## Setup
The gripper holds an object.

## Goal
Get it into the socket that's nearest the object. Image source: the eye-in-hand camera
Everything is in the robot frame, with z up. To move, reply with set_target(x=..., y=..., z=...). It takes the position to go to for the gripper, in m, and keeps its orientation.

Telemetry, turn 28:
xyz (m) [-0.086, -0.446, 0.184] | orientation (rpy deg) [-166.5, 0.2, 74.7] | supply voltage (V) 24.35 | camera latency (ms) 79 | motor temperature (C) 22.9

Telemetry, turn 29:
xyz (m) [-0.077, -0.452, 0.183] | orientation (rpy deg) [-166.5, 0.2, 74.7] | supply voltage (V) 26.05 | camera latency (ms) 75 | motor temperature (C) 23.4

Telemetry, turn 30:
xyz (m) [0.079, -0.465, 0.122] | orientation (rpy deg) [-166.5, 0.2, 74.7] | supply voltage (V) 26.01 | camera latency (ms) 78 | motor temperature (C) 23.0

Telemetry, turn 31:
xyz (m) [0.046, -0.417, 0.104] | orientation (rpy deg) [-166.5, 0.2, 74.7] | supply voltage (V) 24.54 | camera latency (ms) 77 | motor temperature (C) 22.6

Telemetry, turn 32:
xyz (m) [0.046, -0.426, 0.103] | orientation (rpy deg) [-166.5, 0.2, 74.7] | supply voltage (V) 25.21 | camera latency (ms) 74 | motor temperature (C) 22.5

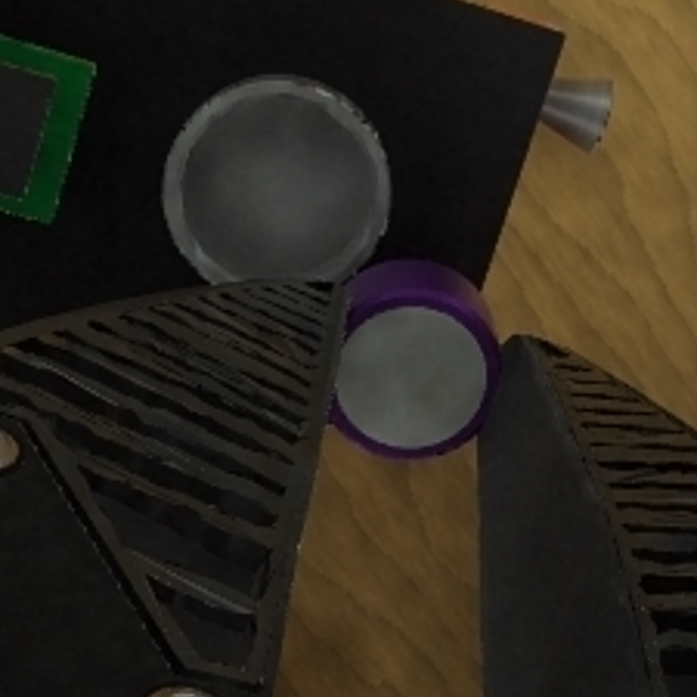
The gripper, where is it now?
[0.046, -0.426, 0.103]

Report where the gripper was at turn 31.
[0.046, -0.417, 0.104]

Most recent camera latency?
74 ms
